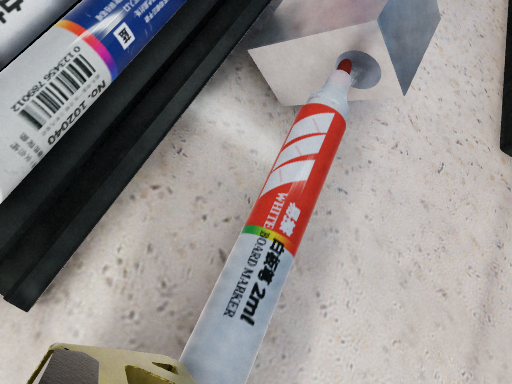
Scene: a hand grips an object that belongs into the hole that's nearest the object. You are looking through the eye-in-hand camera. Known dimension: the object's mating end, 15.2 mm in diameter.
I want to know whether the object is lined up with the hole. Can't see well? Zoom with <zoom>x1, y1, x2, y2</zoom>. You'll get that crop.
<zoom>200, 0, 470, 270</zoom>
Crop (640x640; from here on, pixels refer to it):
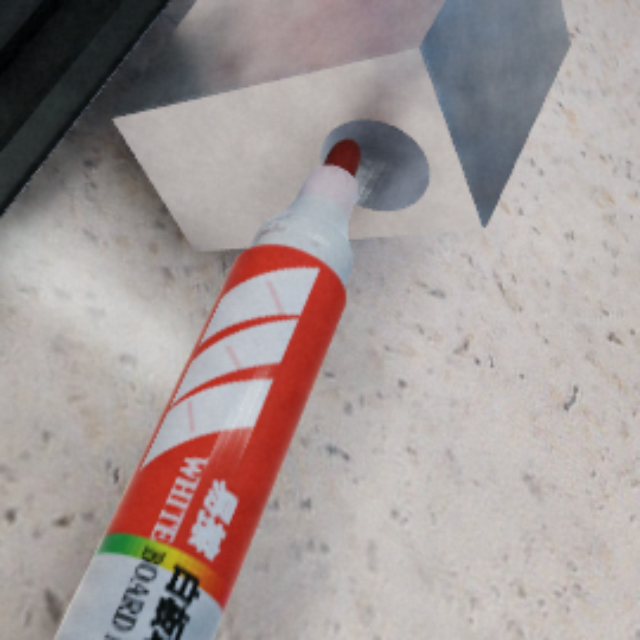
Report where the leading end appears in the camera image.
[351, 142]
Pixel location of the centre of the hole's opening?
[373, 167]
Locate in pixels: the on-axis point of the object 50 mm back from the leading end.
[222, 438]
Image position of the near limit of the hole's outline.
[397, 127]
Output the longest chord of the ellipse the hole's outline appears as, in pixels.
114 px
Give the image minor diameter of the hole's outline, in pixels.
86 px
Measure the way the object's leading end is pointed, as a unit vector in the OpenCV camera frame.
[0.40, -0.83, 0.39]
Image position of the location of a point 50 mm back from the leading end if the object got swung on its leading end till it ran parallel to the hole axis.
[189, 421]
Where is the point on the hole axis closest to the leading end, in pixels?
[370, 174]
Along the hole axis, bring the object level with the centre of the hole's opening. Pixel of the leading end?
[355, 135]
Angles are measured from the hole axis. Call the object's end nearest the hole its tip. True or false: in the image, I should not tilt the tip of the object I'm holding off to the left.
True
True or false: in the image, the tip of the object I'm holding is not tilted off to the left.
False
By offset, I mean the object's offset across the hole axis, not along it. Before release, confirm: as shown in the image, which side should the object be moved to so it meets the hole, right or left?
Right
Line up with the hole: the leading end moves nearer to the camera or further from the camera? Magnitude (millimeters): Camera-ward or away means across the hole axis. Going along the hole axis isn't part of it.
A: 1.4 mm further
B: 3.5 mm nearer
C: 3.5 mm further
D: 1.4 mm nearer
C
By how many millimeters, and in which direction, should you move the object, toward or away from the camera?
3.5 mm away from the camera
